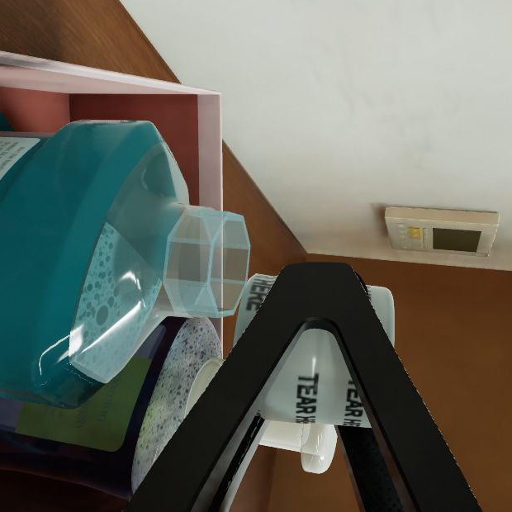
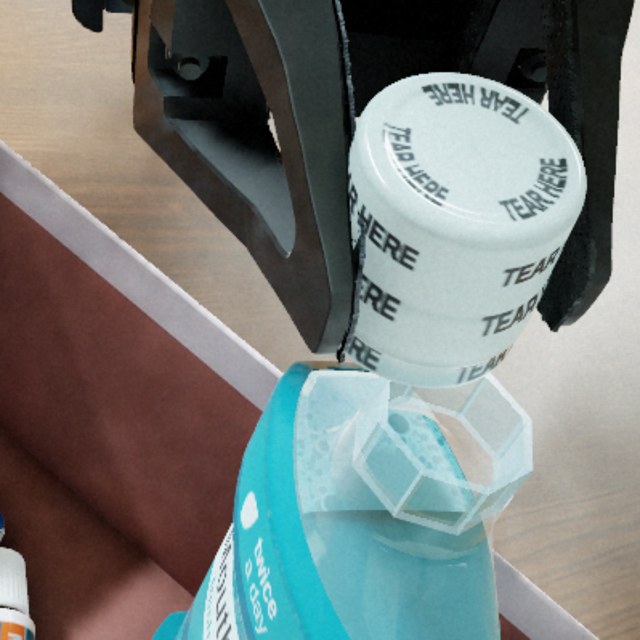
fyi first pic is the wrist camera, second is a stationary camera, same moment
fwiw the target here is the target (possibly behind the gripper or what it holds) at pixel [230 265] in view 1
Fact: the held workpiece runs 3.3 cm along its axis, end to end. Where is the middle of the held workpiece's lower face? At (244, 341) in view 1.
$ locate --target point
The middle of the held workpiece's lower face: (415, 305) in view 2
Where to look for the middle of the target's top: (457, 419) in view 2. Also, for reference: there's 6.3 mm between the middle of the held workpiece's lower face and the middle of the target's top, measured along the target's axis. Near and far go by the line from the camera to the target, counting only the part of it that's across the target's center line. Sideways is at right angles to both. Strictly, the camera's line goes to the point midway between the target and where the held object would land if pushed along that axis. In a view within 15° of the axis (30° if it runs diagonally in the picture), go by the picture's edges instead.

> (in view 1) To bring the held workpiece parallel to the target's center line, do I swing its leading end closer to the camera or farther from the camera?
Farther

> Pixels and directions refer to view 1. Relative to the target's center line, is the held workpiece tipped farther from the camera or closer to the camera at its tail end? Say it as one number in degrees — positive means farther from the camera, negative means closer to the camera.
11

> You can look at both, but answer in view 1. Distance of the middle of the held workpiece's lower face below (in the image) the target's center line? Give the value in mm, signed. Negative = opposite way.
17.4

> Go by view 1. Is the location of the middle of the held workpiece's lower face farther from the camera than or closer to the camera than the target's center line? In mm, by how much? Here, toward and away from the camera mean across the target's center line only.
1.3 mm closer

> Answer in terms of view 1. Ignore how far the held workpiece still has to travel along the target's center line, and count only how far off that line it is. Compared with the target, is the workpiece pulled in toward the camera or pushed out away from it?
Pulled in
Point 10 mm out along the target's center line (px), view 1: (270, 268)
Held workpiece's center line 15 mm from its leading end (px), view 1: (309, 348)
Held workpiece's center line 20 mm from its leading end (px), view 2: (450, 216)
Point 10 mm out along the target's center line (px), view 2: (485, 377)
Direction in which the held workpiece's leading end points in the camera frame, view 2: [-0.23, 0.54, 0.81]
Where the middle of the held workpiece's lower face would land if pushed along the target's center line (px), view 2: (399, 333)
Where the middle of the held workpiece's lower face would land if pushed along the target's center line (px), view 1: (218, 338)
